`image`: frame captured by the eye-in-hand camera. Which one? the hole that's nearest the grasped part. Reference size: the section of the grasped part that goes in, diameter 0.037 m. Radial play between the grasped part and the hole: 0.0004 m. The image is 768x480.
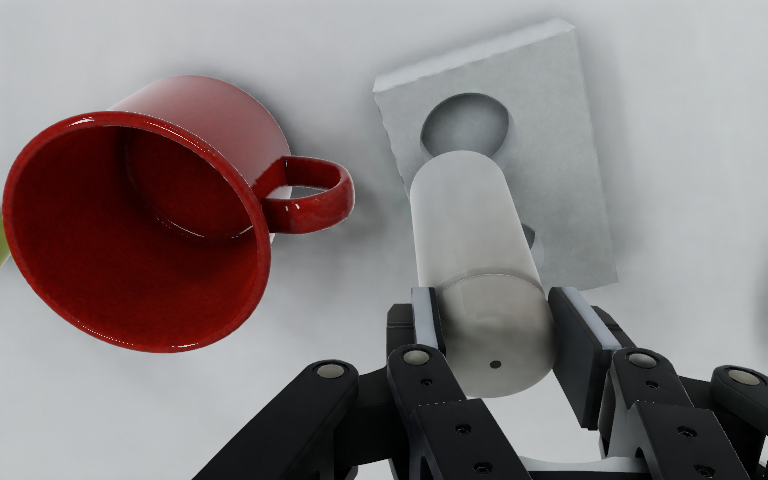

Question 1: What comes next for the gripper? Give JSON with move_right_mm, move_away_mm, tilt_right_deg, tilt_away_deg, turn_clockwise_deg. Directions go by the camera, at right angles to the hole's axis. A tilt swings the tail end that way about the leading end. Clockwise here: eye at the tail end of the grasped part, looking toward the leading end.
{"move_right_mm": 8.3, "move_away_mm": -14.2, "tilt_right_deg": 0, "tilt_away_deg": -11, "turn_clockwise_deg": 0}

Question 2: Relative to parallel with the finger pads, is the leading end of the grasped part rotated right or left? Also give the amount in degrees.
1.4° left

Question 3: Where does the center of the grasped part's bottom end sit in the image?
(457, 189)

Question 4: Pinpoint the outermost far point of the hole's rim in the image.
(477, 183)

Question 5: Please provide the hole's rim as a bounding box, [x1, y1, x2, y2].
[420, 92, 516, 184]

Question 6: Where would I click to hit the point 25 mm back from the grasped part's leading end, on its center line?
(465, 228)

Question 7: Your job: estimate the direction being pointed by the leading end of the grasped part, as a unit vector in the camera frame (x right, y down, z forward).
[-0.02, -0.62, 0.78]

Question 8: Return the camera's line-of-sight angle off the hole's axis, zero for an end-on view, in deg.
19.0

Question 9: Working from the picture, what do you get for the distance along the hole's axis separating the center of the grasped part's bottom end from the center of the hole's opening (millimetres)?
11.5

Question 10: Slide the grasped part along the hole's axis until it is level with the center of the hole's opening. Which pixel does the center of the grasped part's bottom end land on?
(455, 178)
